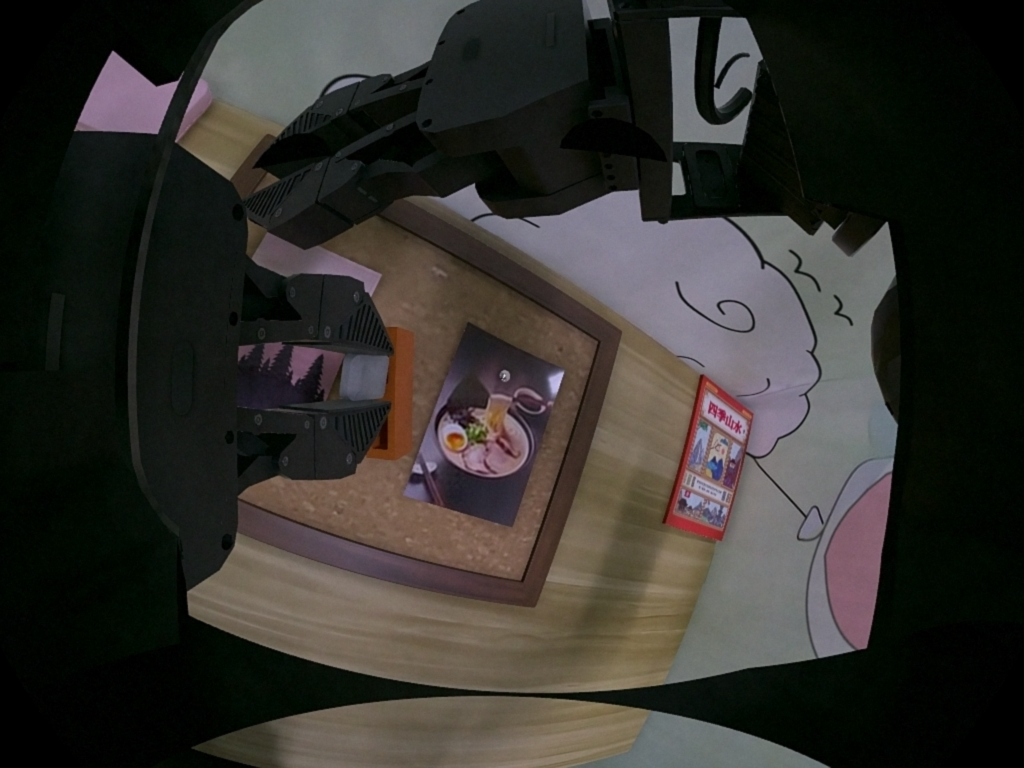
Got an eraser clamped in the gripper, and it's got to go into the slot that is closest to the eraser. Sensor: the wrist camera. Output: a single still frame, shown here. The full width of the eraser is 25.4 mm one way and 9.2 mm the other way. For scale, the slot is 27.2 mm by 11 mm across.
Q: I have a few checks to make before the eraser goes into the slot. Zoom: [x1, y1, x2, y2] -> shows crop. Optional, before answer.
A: [310, 320, 450, 460]
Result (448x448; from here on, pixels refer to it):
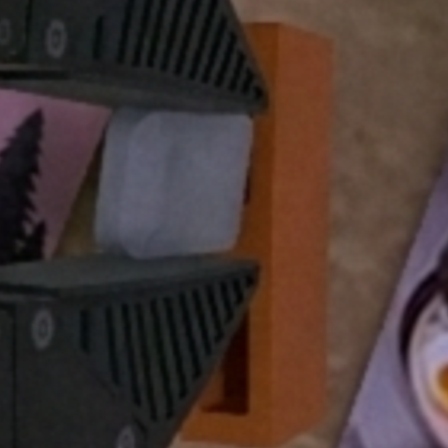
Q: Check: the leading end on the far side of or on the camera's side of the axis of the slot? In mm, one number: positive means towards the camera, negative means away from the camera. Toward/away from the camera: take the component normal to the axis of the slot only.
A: +0.4
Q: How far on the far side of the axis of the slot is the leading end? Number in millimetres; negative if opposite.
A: -0.4
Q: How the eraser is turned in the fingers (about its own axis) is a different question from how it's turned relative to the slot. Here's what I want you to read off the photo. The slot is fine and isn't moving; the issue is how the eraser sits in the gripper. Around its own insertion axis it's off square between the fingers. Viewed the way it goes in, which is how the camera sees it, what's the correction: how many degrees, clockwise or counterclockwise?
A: 7 degrees counterclockwise
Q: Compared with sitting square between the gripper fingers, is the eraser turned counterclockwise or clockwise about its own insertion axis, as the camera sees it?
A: Clockwise
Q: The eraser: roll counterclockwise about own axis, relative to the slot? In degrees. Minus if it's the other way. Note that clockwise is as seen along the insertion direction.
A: -8
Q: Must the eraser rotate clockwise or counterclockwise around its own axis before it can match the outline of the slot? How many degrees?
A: Counterclockwise, 8°
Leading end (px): (225, 179)
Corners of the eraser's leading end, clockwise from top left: (212, 112), (256, 120), (238, 245), (194, 237)
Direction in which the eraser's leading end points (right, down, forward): [0.06, -0.03, 1.00]
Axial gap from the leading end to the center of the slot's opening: 0.2 mm
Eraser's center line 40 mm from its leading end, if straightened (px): (126, 180)
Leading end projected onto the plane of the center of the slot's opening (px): (225, 179)
